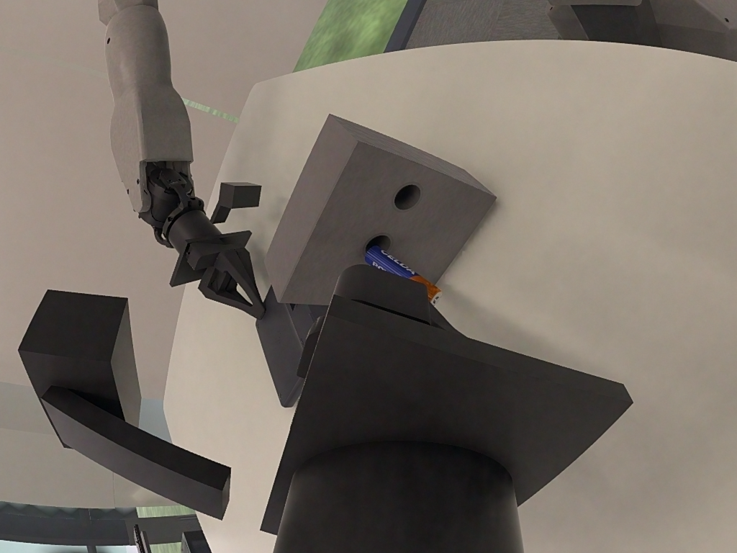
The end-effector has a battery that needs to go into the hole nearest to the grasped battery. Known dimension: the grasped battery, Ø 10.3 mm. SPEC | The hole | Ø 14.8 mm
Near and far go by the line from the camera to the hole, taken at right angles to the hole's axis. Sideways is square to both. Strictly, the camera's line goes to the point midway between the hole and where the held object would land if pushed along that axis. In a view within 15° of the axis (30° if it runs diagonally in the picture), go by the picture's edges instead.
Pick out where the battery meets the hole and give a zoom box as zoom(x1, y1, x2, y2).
zoom(330, 210, 430, 310)
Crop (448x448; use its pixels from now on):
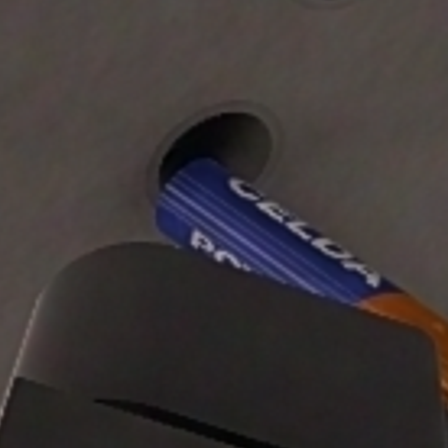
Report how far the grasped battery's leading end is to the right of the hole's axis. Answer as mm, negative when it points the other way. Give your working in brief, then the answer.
Leading end at (183, 194), hole at (215, 162)
Gap along the axis ≈ 3.1 mm
Pushed straight in, it lands at (172, 177)
Its miss has a component of 44.2 px to the left
Scale that way ≈ 8.56 px/mm
Offset = 44.2 / 8.56 = 5.2 mm
Final answer: -5.2
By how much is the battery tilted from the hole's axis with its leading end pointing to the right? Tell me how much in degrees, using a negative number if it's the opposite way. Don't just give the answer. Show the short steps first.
Leading end at (183, 194)
30 mm back along its center line: (378, 331)
If it were straight, that would be at (303, 373)
The difference has a component of 86.9 px to the right
At about 9.5 px/mm, that's 86.9 / 9.5 = 9.1 mm
Its tail end leans asin(9.1 / 30) = 18° that way, so its leading end points to the left
Final answer: -18
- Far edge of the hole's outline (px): (237, 196)
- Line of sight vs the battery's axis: 58°
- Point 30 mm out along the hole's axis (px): (336, 335)
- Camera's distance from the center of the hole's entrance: 19.4 cm
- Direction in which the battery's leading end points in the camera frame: [-0.69, -0.52, 0.51]
